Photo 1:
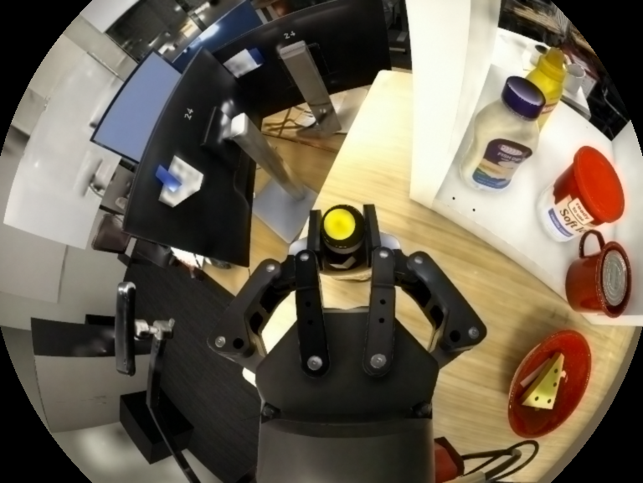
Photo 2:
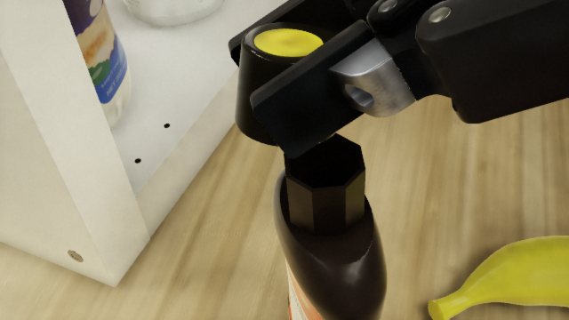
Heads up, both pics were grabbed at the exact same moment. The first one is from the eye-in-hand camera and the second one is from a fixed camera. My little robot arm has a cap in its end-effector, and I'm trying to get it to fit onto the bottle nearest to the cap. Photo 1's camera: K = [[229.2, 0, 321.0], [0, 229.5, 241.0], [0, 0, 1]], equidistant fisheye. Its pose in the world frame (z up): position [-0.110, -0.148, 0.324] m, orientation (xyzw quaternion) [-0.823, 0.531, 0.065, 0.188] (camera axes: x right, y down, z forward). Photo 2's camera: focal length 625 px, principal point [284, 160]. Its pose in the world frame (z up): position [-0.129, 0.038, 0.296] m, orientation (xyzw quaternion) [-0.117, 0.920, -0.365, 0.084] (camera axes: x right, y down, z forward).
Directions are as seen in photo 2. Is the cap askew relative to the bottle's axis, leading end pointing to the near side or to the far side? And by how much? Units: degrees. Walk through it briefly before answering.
Leading end at [286, 120]
20 mm back along its center line: [290, 59]
If it were straight, that would be at [282, 67]
The difference has a component of 9.3 px to the far side
At about 2.15 px/mm, that's 9.3 / 2.15 = 4.3 mm
Its tail end leans asin(4.3 / 20) = 12° that way, so its leading end points to the near side
=> Near side, 12°

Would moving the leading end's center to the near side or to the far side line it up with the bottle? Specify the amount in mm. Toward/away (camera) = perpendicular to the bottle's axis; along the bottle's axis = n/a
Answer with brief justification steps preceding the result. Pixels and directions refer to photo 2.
Photo 2: leading end at [286, 120], bottle at [324, 161]
Photo 1: leading end at [343, 231], bottle at [336, 248]
Let g be the gap along the axis, d the offset away from photo 2's camera, and s the offset to the right in photo 2
s ≈ -10.7 mm
In photo 2 it looks 12.9 mm out along the axis: 0.69 g + 0.72 d + 0.03 s = 12.9
In photo 1 it looks 4.3 mm out along the axis: 0.32 g - 0.79 d - 0.53 s = 4.3
Solving: g = 12.2 mm, d = 6.7 mm
=> Near side, 6.7 mm

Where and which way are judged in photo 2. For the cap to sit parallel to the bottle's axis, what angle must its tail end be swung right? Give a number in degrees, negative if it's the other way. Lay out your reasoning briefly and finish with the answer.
Leading end at [286, 120]
20 mm back along its center line: [290, 59]
If it were straight, that would be at [282, 67]
The difference has a component of 8.4 px right
At about 3.5 px/mm, that's 8.4 / 3.5 = 2.4 mm
Its tail end leans asin(2.4 / 20) = 7° that way, so its leading end points left
=> -7

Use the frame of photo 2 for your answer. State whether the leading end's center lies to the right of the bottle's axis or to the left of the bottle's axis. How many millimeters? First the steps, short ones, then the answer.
Leading end at [286, 120], bottle at [324, 161]
Gap along the axis ≈ 12.2 mm
Pushed straight on, it lands at [289, 148]
Its miss has a component of 33.8 px left
Scale that way ≈ 3.17 px/mm
Offset = 33.8 / 3.17 = 10.7 mm
=> Left, 10.7 mm
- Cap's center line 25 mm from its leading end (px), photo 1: [342, 226]
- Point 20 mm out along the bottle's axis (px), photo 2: [322, 113]
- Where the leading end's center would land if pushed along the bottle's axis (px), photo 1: [347, 236]

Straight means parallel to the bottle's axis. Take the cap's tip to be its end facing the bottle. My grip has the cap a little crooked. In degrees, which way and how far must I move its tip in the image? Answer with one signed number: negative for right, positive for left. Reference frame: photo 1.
-11°

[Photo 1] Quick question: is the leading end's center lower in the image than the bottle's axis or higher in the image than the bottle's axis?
Higher

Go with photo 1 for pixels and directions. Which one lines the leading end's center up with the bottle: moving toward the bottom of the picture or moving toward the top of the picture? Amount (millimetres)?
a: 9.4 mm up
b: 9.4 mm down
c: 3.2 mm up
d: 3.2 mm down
b
